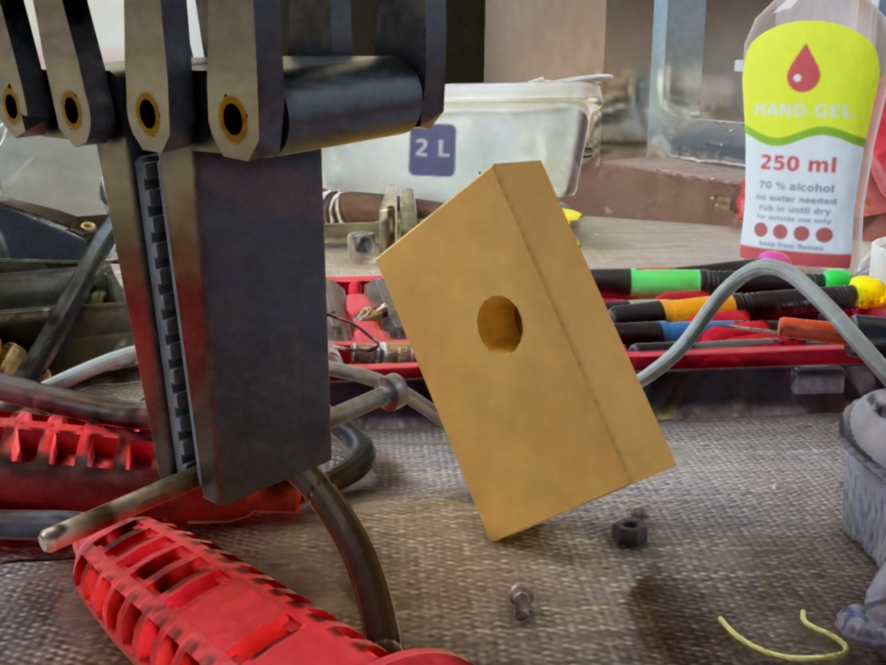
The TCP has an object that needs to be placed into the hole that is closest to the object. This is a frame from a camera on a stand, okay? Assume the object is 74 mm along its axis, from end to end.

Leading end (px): (399, 388)
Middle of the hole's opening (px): (499, 325)
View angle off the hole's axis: 44.2 degrees
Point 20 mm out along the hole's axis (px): (429, 340)
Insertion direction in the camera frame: [0.72, -0.15, 0.68]
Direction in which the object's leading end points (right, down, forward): [0.70, -0.28, 0.66]
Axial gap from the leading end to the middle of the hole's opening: 27.1 mm
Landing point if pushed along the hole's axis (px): (496, 364)
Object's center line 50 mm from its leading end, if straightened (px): (170, 446)
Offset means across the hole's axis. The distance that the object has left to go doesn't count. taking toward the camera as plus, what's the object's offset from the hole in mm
-3.3 mm
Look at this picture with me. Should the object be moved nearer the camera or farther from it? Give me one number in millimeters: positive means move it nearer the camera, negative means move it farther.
+3.3 mm
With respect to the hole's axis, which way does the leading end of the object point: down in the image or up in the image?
Up
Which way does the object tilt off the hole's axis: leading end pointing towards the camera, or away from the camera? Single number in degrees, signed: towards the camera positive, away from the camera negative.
1.4
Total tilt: 7.4 degrees
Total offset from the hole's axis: 8.4 mm
